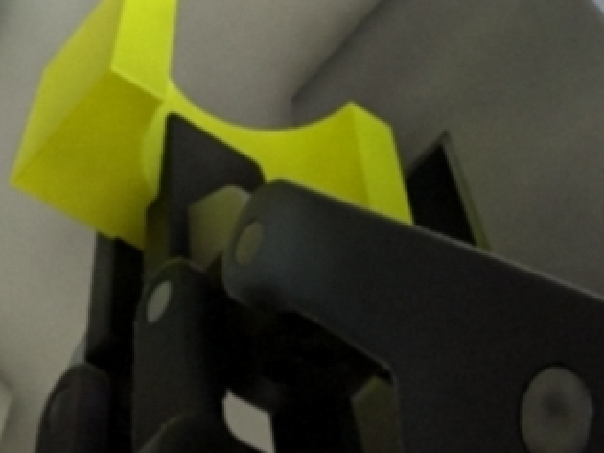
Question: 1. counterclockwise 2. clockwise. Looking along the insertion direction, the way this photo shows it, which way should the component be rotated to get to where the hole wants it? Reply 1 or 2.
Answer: 1

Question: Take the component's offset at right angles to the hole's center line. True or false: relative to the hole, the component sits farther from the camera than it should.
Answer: True

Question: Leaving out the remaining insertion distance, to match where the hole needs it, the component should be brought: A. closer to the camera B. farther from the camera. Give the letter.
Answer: A

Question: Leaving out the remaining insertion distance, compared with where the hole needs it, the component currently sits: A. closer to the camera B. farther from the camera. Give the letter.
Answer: B

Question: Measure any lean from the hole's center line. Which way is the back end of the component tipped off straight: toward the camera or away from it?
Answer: The back end is tipped toward the camera.

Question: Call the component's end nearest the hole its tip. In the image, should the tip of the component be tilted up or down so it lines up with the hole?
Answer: down

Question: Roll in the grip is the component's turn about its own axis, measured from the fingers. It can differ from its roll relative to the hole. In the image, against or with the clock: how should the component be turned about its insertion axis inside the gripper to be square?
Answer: against the clock

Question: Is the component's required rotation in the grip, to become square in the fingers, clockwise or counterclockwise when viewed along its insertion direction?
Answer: Counterclockwise
